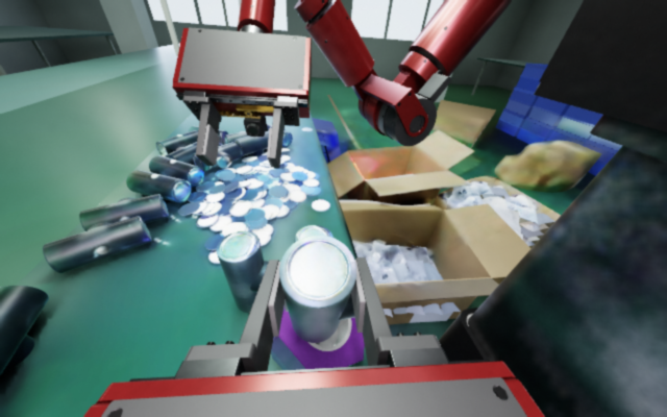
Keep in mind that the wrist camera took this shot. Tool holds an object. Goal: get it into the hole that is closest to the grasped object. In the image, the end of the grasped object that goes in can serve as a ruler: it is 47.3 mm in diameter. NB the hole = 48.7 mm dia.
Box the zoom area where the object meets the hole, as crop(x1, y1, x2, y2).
crop(220, 170, 430, 380)
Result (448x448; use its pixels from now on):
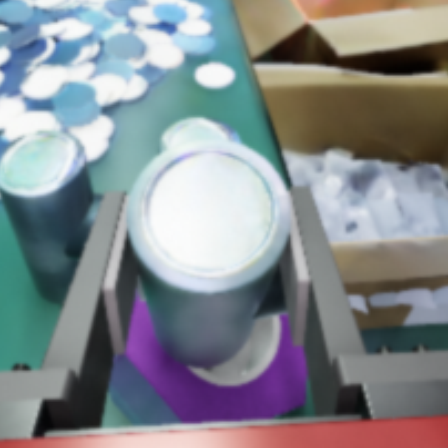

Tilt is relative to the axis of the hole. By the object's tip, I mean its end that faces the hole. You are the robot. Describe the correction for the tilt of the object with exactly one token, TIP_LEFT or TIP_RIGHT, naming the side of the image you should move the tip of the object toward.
TIP_LEFT

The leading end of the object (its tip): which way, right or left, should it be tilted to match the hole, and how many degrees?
Left, 14.4°

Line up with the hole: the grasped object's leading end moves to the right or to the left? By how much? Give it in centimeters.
1.43 cm right

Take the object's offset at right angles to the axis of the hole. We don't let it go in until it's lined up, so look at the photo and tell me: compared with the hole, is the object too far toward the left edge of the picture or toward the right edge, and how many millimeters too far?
Toward the left edge, 14.3 mm

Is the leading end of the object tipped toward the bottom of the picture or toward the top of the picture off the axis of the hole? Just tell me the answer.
up
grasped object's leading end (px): (203, 310)
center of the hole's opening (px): (226, 318)
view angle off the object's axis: 14.2 deg

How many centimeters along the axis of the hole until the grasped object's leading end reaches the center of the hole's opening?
Hard to tell at this size: roughly 0.60 to 3.30 cm. A closer look would settle it.
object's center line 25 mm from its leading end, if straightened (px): (219, 291)
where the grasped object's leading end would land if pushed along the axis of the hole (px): (198, 316)
